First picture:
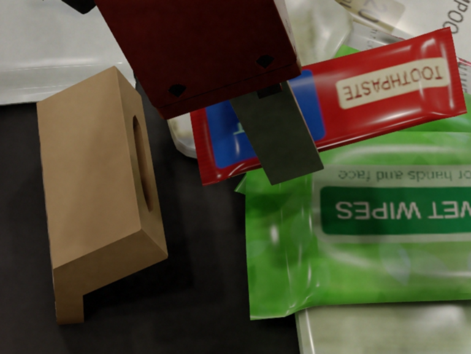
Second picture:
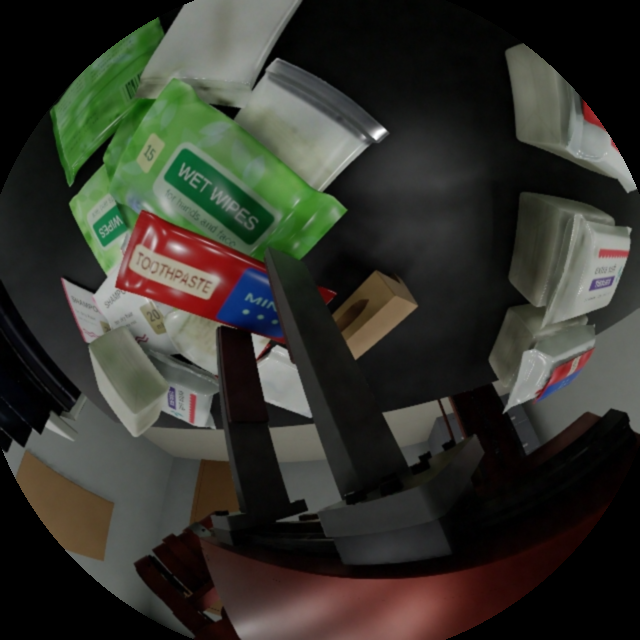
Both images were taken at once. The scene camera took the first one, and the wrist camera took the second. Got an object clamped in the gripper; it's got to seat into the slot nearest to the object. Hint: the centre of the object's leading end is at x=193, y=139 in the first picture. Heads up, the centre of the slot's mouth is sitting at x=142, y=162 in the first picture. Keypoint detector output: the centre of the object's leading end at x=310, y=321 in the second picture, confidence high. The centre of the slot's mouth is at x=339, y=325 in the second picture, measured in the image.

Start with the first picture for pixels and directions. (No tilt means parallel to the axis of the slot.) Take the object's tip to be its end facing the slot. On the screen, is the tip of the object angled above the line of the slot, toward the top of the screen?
Yes
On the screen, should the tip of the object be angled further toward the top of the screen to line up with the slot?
No
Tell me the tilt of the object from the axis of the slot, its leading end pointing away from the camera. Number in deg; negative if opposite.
-10
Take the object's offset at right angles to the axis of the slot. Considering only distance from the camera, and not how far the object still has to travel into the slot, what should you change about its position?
Move it closer to the camera
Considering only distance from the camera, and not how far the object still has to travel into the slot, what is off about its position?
It is too far from the camera
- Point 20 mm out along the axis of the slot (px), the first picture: x=188, y=141
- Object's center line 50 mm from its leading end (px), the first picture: x=319, y=104
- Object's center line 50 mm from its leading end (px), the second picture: x=228, y=292
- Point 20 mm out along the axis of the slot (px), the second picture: x=317, y=322
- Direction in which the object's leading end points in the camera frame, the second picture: [0.76, 0.28, 0.59]
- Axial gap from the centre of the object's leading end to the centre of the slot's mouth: 20.7 mm
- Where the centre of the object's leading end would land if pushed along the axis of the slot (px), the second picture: x=333, y=324
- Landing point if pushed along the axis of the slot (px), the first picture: x=146, y=161
